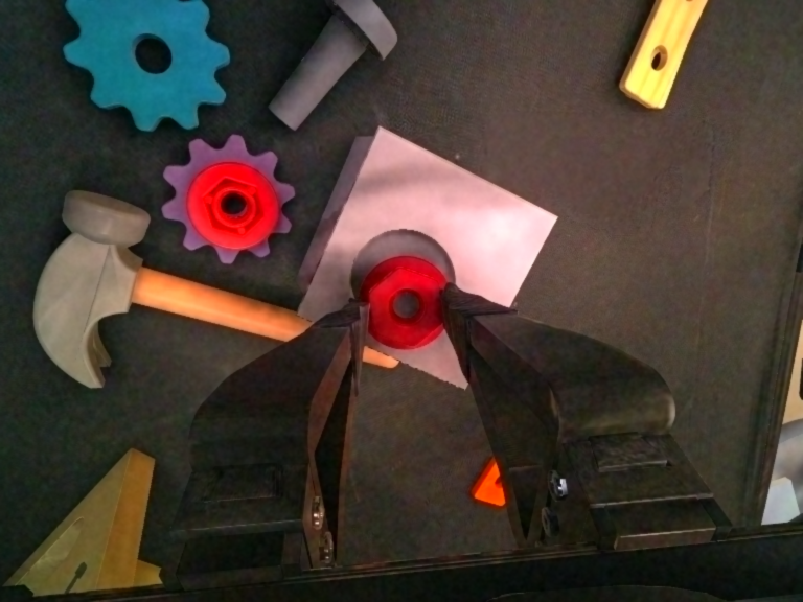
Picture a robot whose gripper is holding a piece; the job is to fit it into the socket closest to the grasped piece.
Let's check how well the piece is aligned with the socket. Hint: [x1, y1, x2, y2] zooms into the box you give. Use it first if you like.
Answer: [240, 190, 490, 440]
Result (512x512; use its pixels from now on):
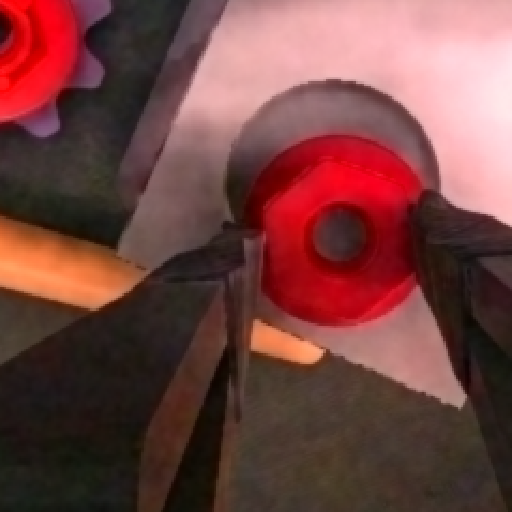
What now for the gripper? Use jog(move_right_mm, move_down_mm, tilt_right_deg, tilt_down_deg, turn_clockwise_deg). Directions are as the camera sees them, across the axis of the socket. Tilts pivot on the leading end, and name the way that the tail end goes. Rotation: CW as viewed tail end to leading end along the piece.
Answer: jog(-1.0, -7.1, 0, 6, 0)
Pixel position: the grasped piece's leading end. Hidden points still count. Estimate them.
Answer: (337, 231)
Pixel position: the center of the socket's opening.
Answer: (331, 190)
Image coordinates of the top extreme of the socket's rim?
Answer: (332, 80)
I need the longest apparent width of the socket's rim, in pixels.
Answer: 218 px
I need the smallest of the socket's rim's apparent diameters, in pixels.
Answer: 214 px
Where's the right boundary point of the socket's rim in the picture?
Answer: (440, 189)
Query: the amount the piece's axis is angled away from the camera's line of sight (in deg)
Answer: 7°
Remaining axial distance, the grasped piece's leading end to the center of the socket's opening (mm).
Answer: Can't tell exactly from nearly end-on: roughly 0 to 7 mm. A look from the side would help.
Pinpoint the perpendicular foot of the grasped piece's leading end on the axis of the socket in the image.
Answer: (332, 192)
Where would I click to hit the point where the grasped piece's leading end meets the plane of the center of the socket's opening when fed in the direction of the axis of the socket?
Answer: (337, 229)
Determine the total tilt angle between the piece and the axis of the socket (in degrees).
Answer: 6°
